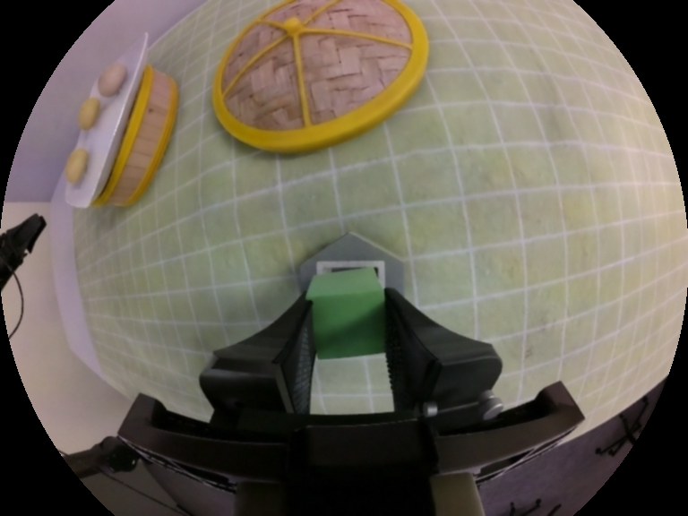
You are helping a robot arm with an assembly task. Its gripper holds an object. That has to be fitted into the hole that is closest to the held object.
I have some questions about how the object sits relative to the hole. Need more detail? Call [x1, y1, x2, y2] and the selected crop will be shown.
[290, 210, 410, 330]
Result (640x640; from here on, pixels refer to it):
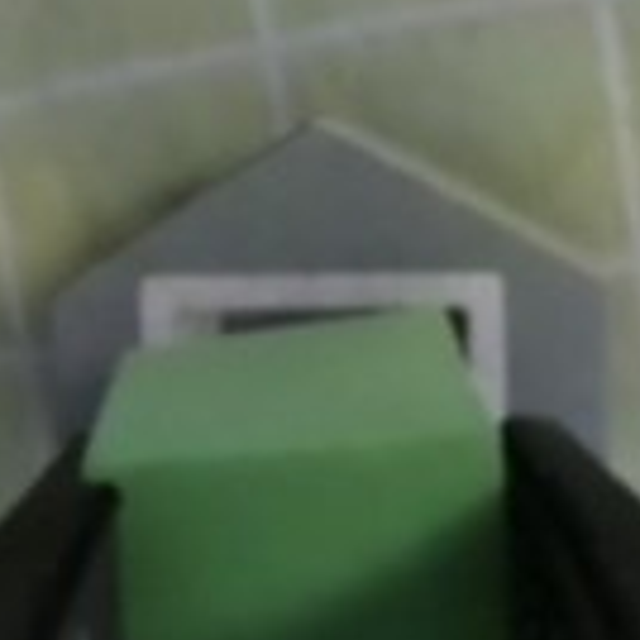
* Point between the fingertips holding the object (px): (302, 504)
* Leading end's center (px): (301, 472)

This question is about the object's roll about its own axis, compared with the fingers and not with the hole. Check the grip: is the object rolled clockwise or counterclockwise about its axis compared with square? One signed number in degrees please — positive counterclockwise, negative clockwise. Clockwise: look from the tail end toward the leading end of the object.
7
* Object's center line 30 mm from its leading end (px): (311, 602)
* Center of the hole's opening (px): (320, 453)
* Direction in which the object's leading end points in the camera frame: [-0.02, -0.23, 0.97]
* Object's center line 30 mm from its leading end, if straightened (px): (229, 559)

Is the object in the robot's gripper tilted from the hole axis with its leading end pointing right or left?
Left

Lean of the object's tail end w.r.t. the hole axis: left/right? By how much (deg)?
Right, 14 degrees
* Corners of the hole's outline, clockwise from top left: (167, 308), (470, 305), (473, 595), (183, 585)
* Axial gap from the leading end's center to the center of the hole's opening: 16.3 mm

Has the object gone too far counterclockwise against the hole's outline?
Yes

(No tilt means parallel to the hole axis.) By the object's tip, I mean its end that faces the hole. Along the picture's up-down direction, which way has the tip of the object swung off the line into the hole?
Upward

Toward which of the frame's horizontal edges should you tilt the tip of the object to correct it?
Toward the bottom edge
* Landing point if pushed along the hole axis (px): (330, 437)

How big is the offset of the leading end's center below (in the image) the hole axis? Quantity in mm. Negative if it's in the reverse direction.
-2.1

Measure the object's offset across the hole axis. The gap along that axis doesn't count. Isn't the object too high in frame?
Yes
